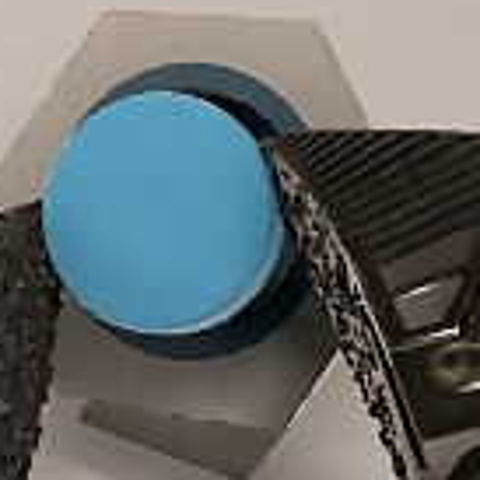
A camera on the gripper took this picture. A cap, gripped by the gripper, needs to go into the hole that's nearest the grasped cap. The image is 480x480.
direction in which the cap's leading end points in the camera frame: [0.12, 0.29, 0.95]
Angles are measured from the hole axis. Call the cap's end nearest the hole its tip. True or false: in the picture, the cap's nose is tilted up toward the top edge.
False
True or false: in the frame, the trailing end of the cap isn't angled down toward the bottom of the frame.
True
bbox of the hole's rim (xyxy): [74, 88, 303, 332]
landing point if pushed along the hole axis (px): [191, 216]
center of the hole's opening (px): [185, 206]
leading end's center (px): [173, 216]
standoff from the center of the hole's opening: 9.9 mm
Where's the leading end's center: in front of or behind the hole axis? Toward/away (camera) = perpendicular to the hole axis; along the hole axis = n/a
in front
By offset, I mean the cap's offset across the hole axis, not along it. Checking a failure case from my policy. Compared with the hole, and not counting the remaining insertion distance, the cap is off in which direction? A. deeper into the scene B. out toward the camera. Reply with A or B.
B
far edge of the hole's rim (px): [74, 203]
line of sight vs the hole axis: 16.3°
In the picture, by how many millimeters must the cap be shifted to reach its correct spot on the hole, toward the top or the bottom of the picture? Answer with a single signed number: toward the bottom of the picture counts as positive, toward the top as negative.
-1.6 mm
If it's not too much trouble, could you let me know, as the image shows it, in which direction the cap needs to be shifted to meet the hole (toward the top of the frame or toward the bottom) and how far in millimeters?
Toward the top of the frame, 1.6 mm
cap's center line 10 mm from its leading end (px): [162, 210]
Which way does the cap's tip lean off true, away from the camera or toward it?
Away
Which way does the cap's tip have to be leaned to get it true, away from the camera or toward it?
Toward
